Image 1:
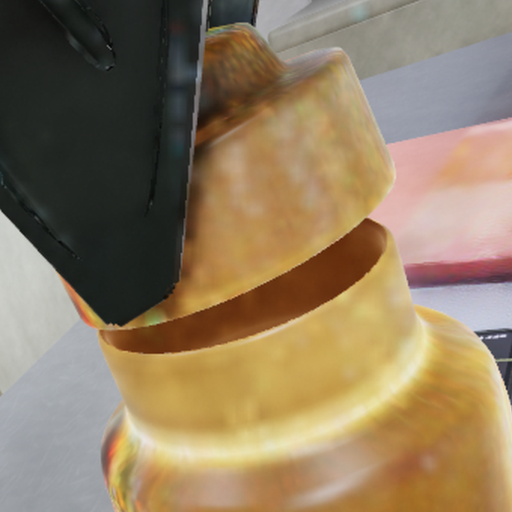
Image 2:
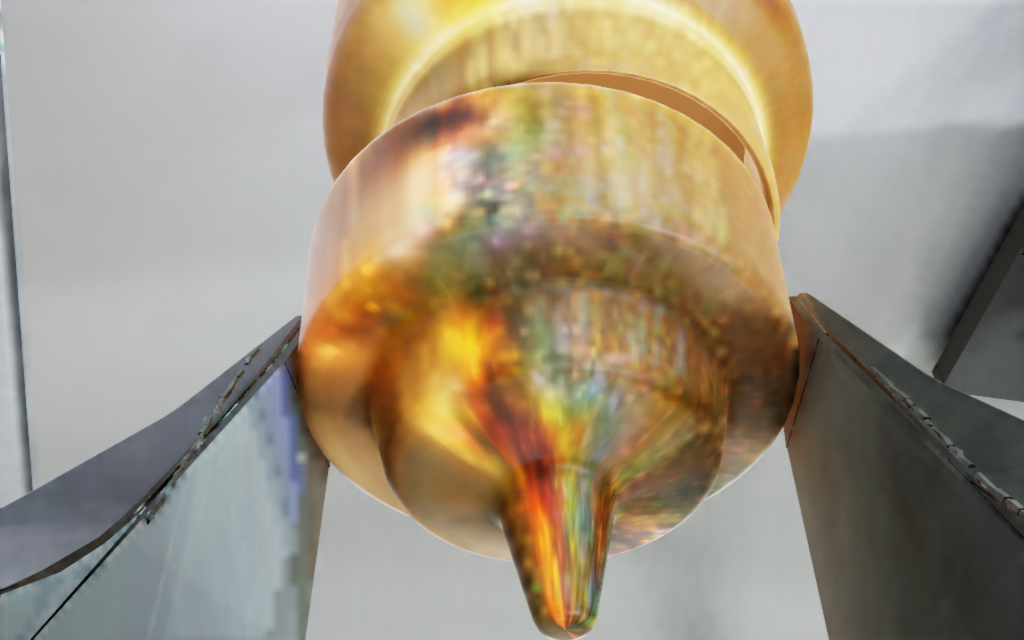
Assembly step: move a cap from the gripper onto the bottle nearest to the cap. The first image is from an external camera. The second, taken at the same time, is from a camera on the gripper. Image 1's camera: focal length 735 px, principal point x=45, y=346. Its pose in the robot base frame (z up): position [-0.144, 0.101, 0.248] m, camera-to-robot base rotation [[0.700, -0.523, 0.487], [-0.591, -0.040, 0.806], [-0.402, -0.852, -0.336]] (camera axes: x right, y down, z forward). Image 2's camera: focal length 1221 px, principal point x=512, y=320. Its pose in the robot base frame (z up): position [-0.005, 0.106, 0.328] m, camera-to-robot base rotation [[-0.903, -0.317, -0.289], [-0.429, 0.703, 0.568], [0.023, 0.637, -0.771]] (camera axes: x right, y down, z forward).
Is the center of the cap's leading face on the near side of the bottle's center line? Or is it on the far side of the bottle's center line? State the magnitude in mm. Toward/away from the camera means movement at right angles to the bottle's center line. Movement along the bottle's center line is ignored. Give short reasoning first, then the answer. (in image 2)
Image 2: leading end at x=542, y=272, bottle at x=579, y=244
Image 1: leading end at x=226, y=243, bottle at x=233, y=278
Let g be the gap along the axis, d the offset away from image 2's camera, and s the offset to the right in image 2
s ≈ -5.0 mm
In image 2 it looks 2.8 mm out along the axis: 0.59 g + 0.81 d + 0.02 s = 2.8
In image 1 it looks 6.2 mm out along the axis: 0.94 g + 0.07 d - 0.34 s = 6.2
Solving: g = 4.8 mm, d = 0.1 mm
=> 0.1 mm to the far side
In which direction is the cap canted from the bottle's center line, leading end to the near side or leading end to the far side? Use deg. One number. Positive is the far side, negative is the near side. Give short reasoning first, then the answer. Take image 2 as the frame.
If it were straight, the cap would be seen about 37° from end-on
It's seen about 43° from end-on
Its back end leans 43 - 37 = 6° to the far side, so its leading end points to the near side
=> -6
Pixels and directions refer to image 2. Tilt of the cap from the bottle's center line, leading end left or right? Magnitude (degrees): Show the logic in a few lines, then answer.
Leading end at x=542, y=272
30 mm back along its center line: x=550, y=464
If it were straight, that would be at x=554, y=444
The difference has a component of 5.3 px left
At about 9.42 px/mm, that's 5.3 / 9.42 = 0.6 mm
Its back end leans asin(0.6 / 30) = 1° that way, so its leading end points right
=> 1° right
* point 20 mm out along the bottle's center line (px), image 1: x=194, y=169
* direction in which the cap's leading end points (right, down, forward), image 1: [0.48, 0.83, 0.27]
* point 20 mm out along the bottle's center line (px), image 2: x=591, y=347
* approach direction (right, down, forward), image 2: [-0.02, -0.64, 0.77]
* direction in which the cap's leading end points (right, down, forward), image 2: [-0.01, -0.71, 0.70]
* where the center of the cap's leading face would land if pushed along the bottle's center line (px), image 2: x=540, y=249
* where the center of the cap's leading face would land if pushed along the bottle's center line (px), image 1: x=234, y=267
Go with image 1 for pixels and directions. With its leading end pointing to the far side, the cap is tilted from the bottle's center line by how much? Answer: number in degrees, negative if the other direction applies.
-2
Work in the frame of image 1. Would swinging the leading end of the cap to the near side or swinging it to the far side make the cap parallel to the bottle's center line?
far side
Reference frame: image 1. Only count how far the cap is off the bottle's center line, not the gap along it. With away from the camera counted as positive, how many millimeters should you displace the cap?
-4.9 mm
